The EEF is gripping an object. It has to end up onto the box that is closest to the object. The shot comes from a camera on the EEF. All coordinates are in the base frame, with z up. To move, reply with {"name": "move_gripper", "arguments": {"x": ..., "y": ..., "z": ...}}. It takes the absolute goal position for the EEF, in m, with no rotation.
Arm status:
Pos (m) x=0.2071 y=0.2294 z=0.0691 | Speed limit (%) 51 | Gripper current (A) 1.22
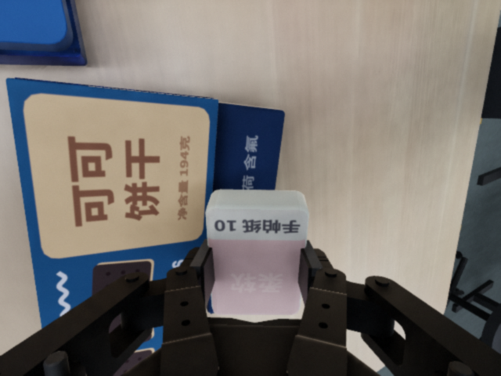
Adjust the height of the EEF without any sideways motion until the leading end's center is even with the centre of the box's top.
{"name": "move_gripper", "arguments": {"x": 0.2071, "y": 0.2294, "z": 0.0287}}
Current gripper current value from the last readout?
1.22 A
